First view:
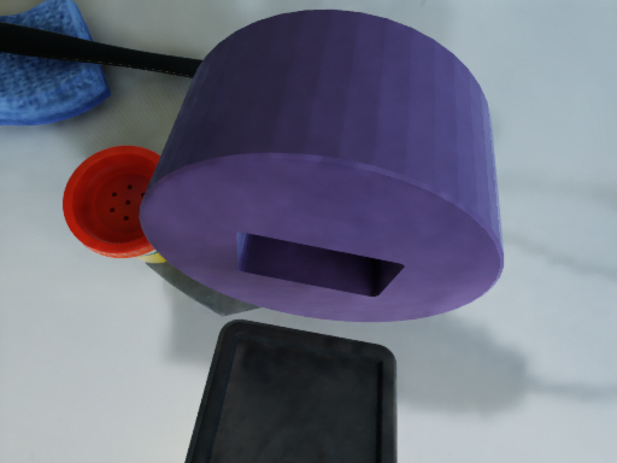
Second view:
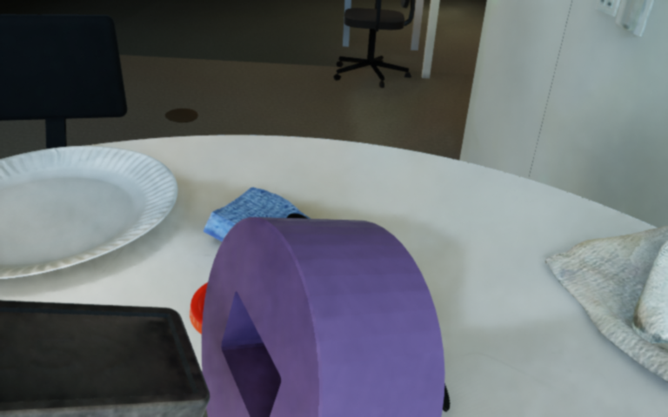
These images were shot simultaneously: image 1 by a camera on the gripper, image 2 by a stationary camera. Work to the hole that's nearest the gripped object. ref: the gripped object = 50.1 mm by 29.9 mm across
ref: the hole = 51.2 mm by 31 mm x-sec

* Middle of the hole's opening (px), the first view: (314,268)
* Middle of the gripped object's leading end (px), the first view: (304,347)
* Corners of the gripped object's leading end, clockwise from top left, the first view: (230,314), (392,344), (364,373), (230,349)
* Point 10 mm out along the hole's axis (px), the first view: (309,296)
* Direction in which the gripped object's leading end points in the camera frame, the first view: [0.13, -0.80, 0.59]
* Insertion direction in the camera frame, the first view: [0.15, -0.87, 0.48]
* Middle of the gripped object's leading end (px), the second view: (183,380)
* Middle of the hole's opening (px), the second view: (247,361)
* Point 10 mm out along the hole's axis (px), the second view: (223,364)
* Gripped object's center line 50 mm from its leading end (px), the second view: (31,385)
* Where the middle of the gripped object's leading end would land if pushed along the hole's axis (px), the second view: (245,373)
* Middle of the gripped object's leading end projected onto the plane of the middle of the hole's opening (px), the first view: (315,274)

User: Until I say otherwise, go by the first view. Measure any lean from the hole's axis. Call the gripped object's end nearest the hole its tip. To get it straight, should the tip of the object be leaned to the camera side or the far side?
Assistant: Lean it 7.3° to the camera side.

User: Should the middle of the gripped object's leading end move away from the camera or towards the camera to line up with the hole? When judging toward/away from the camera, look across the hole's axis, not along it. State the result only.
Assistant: Towards

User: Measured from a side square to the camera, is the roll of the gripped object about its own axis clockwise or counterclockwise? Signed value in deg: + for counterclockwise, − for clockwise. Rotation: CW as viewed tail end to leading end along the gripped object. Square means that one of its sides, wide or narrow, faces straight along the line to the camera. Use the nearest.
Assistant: -5.9

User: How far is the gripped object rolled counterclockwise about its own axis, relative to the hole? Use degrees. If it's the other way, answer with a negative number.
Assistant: 0.0
